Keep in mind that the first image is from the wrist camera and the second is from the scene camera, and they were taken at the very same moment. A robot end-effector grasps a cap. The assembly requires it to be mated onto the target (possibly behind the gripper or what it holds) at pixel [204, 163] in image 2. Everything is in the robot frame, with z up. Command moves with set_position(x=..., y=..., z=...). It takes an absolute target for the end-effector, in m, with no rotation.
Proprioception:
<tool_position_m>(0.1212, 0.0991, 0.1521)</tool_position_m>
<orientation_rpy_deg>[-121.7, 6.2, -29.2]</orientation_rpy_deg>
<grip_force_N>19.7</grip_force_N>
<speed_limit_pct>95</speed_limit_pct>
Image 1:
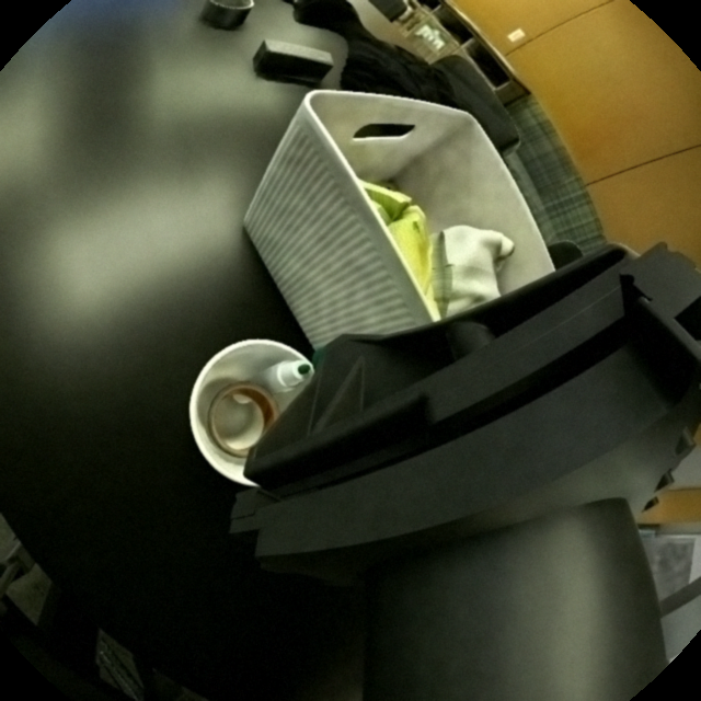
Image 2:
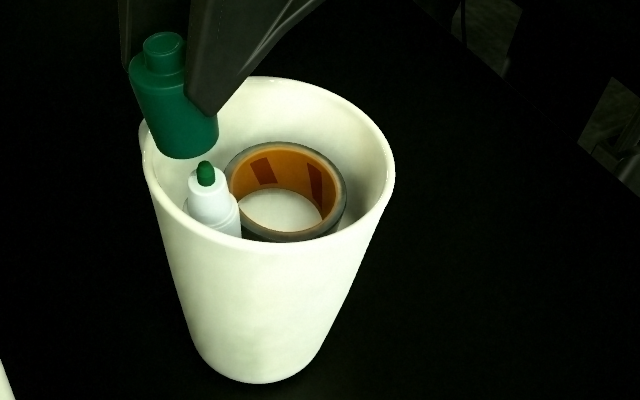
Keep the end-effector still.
set_position(x=0.1212, y=0.0991, z=0.1521)
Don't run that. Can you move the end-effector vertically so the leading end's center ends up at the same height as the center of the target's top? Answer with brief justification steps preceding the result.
Now at (0.1212, 0.0991, 0.1521)
Move by (0.0000, 0.0000, -0.0106)
x: 0.1212 + 0.0000 = 0.1212
y: 0.0991 + 0.0000 = 0.0991
z: 0.1521 - 0.0106 = 0.1415
Answer: set_position(x=0.1212, y=0.0991, z=0.1415)
